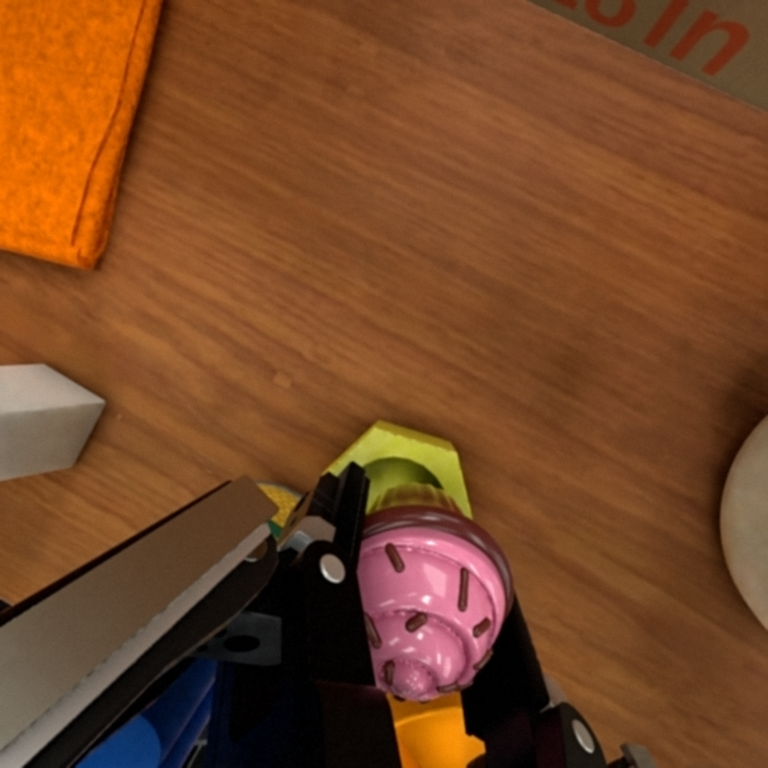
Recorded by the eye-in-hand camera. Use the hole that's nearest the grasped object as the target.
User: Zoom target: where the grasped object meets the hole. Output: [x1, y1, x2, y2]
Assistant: [230, 350, 610, 730]
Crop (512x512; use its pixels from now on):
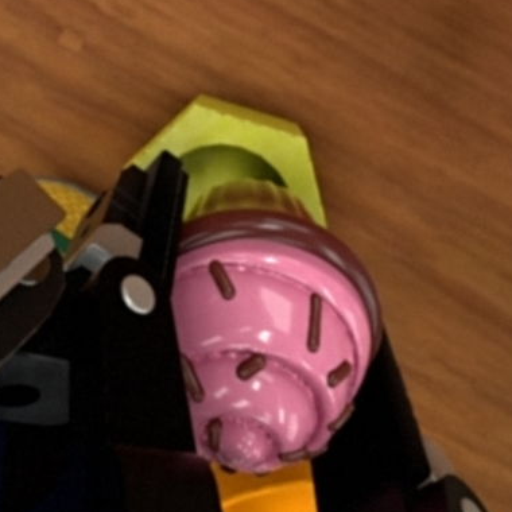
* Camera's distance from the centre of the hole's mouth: 14.9 cm
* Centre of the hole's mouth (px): [220, 216]

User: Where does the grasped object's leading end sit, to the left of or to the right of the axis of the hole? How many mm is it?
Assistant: 7.2 mm right

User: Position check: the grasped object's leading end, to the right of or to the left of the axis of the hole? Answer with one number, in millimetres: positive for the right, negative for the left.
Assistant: 7.2
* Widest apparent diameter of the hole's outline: 147 px
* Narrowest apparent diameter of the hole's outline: 143 px

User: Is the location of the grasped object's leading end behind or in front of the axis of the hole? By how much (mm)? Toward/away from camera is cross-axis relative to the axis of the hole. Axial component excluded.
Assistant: 0.7 mm in front

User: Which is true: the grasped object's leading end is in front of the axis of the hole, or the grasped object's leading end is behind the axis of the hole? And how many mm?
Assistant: 0.7 mm in front
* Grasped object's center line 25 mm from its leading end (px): [249, 316]
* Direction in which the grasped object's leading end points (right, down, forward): [0.06, -0.33, 0.94]

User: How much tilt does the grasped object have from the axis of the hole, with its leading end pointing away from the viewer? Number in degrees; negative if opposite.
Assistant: -18.1

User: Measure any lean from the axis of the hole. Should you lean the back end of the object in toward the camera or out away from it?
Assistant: toward
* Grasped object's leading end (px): [248, 233]
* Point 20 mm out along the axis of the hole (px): [217, 246]
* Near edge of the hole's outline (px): [223, 143]
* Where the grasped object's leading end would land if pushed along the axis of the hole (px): [247, 215]
